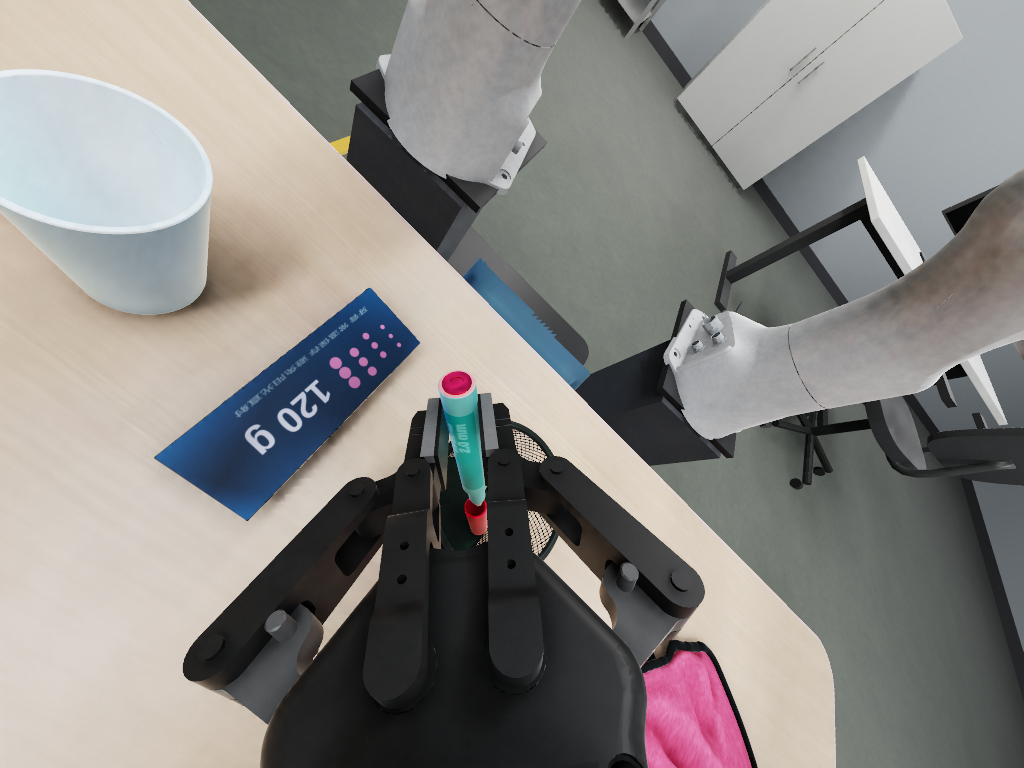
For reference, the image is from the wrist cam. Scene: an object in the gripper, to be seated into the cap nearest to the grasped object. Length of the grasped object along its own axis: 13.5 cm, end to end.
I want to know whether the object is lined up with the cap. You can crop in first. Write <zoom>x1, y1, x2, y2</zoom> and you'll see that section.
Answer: <zoom>430, 460, 530, 560</zoom>
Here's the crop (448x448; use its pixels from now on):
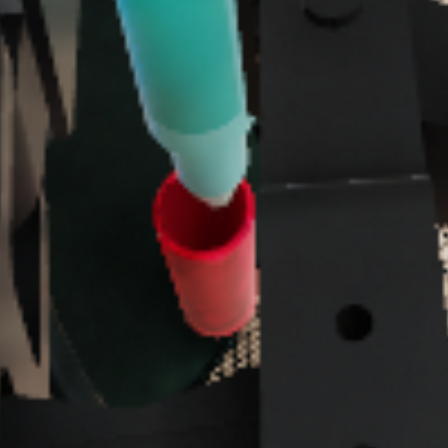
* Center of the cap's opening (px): [203, 208]
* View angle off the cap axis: 22°
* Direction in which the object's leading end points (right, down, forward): [0.00, 0.64, 0.77]

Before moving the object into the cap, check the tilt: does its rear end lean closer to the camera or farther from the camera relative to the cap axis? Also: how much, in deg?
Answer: 0°

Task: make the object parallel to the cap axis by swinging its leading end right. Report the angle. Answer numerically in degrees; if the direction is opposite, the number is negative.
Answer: -1
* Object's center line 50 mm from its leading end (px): [193, 58]
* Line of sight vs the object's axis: 22°
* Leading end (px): [218, 198]
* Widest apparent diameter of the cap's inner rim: 88 px
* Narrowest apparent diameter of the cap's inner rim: 81 px
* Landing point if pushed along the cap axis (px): [220, 214]
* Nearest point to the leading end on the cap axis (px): [200, 192]
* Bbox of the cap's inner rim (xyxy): [161, 167, 246, 250]
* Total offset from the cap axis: 3.0 mm
